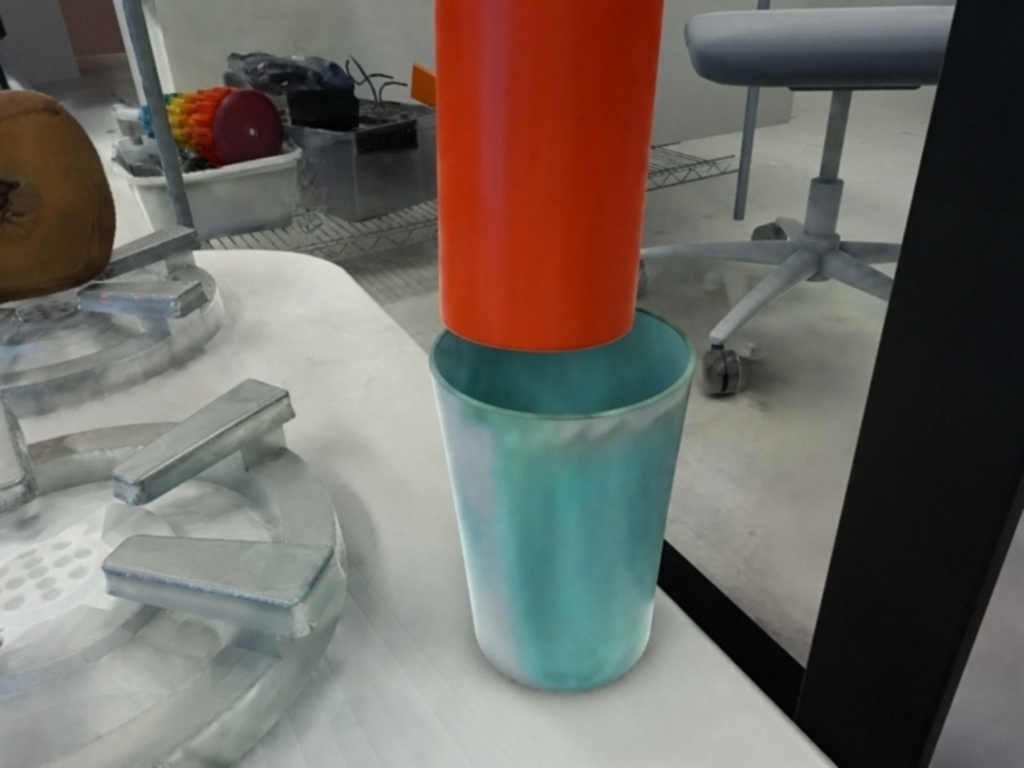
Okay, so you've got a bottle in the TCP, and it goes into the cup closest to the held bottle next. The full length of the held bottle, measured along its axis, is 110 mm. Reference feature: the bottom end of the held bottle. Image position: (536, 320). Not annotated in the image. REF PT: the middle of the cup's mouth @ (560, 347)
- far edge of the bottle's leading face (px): (536, 293)
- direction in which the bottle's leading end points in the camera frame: [-0.02, 0.92, 0.39]
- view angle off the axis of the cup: 63°
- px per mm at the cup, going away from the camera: 2.5
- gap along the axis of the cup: 5 mm
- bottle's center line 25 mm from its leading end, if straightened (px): (533, 179)
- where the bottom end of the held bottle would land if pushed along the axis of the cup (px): (536, 343)

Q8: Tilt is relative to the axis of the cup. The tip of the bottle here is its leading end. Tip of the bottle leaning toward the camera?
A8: Yes

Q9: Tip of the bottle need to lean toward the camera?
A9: No

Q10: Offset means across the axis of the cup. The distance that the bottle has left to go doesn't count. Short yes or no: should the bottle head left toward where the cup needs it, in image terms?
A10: No

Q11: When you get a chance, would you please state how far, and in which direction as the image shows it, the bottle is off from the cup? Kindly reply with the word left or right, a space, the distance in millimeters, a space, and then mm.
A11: left 4 mm

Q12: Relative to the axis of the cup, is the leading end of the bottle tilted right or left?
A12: left

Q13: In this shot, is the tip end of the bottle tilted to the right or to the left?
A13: It's tilted to the left.

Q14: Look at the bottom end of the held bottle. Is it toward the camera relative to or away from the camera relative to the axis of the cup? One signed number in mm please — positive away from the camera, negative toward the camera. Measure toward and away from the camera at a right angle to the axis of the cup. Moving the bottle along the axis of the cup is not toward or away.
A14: 2
